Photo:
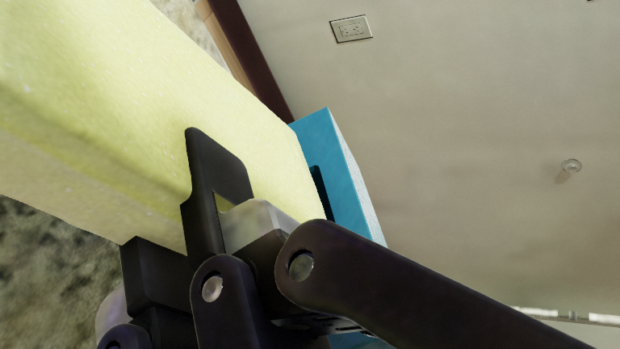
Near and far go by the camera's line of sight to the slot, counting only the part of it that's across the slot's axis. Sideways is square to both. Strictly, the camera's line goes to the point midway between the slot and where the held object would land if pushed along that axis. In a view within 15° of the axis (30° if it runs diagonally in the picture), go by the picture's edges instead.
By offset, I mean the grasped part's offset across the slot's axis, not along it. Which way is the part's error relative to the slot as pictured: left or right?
Right
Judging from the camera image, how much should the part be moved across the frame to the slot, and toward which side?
1.1 mm toward the left
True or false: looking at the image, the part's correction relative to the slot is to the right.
False
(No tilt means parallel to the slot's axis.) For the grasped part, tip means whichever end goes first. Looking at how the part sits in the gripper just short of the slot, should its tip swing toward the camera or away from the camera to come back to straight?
Its tip should swing 9° toward the camera.
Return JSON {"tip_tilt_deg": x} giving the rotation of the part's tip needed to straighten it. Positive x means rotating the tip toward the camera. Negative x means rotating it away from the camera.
{"tip_tilt_deg": 9}
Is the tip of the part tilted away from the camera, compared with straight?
Yes
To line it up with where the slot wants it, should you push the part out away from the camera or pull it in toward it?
Push out
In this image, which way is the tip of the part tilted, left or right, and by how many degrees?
Right, 13 degrees
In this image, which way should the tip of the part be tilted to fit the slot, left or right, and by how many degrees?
Left, 13 degrees
